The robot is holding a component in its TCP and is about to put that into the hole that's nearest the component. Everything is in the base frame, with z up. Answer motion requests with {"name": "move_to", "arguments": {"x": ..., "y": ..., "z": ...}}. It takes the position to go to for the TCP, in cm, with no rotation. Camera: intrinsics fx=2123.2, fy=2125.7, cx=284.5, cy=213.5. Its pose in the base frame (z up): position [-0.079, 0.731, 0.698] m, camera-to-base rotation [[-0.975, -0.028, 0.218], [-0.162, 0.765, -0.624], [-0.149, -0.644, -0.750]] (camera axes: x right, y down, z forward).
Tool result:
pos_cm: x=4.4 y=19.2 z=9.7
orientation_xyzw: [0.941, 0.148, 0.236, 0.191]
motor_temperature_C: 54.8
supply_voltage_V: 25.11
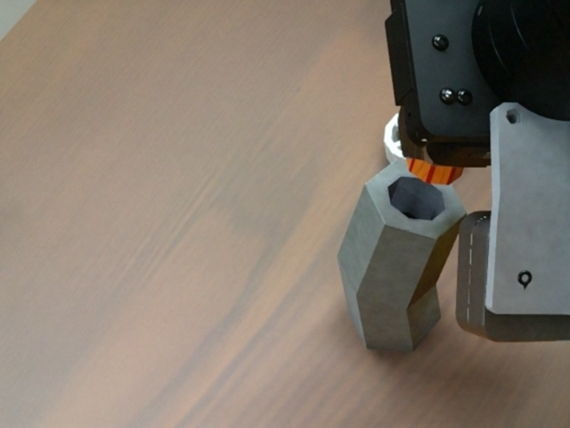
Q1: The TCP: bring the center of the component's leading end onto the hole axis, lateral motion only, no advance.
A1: {"name": "move_to", "arguments": {"x": 4.5, "y": 19.0, "z": 9.7}}
